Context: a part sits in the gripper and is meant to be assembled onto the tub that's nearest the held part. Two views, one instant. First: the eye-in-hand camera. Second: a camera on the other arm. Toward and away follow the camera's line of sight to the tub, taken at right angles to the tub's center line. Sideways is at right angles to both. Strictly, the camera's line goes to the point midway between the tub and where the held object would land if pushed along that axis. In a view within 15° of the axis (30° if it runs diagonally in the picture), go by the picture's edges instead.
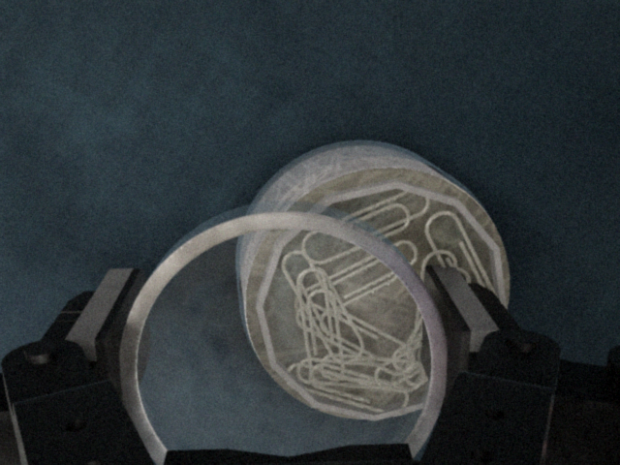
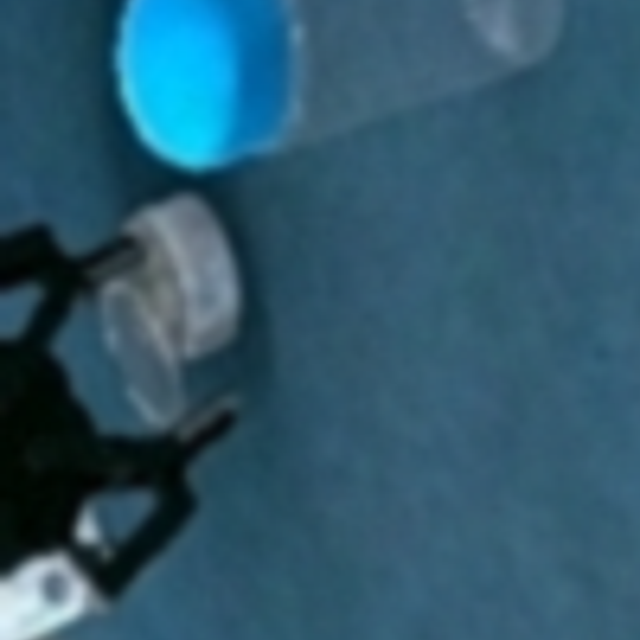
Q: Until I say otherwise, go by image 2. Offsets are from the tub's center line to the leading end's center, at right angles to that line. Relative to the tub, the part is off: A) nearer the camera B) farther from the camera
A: A
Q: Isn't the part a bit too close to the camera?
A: Yes
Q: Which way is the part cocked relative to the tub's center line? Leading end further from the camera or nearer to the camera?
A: nearer
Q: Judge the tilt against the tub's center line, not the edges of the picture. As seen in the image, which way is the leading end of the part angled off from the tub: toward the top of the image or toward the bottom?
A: top
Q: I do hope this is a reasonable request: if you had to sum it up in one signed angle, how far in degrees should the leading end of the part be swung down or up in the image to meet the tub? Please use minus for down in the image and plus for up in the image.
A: -6°
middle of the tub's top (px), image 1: (385, 307)
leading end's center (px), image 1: (284, 348)
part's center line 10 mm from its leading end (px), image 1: (285, 369)
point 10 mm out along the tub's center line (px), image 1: (396, 327)
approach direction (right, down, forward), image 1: [-0.13, -0.29, 0.95]
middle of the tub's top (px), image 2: (147, 292)
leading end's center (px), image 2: (162, 343)
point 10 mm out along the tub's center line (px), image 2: (129, 300)
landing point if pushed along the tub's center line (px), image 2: (173, 337)
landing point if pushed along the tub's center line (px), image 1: (281, 335)
